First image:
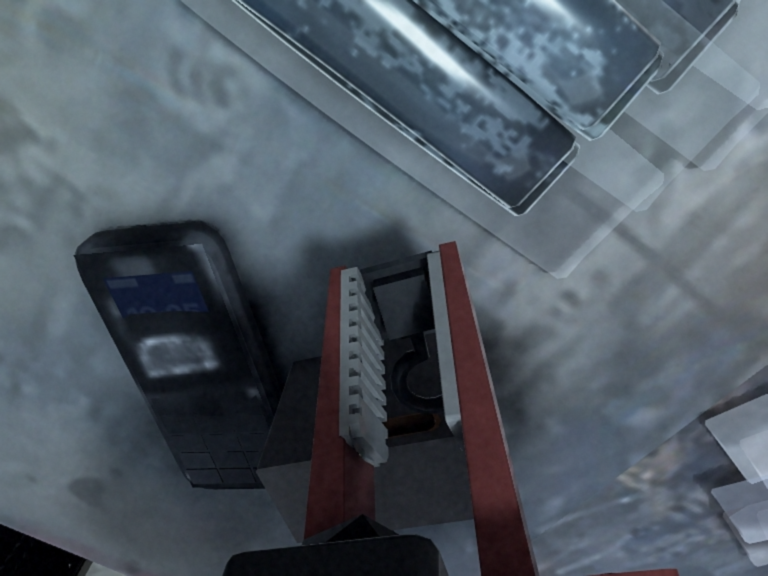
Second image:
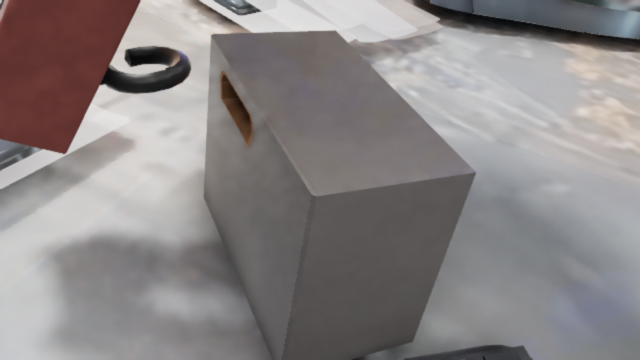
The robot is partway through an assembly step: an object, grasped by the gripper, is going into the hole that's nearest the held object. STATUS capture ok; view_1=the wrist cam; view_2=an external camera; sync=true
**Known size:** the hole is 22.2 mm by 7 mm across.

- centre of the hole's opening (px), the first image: [397, 426]
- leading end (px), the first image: [438, 412]
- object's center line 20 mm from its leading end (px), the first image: [419, 347]
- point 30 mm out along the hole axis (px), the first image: [365, 342]
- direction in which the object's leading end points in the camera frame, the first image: [0.27, 0.89, 0.36]
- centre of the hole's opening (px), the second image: [235, 107]
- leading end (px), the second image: [190, 62]
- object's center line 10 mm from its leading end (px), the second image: [146, 68]
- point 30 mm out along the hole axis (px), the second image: [93, 118]
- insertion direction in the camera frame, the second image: [0.91, -0.13, 0.40]
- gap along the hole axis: 6.8 mm
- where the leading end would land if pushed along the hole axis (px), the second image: [219, 60]
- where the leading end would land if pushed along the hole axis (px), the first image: [444, 430]
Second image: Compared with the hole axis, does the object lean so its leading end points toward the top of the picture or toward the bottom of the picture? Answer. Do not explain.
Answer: up
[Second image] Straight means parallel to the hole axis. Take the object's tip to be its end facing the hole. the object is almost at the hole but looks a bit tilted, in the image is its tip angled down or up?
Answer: its tip is angled up.
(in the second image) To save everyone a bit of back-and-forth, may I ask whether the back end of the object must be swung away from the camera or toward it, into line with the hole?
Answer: Toward
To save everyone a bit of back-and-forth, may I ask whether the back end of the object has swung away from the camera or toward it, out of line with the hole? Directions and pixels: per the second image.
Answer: Away
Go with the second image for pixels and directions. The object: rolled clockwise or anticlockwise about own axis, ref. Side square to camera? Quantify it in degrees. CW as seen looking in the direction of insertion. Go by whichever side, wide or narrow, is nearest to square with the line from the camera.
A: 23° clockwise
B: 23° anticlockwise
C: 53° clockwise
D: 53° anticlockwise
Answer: A
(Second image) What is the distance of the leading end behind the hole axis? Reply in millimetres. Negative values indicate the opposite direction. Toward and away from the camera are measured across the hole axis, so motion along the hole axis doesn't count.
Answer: +9.5
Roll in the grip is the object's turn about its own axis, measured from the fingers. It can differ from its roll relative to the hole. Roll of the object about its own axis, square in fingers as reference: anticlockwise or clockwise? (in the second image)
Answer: anticlockwise
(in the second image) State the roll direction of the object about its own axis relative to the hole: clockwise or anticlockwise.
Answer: anticlockwise
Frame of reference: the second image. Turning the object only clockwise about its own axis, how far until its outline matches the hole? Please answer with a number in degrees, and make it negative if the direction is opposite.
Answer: +5
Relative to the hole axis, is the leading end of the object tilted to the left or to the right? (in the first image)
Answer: left
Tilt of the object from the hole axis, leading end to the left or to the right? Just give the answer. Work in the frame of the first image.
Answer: left
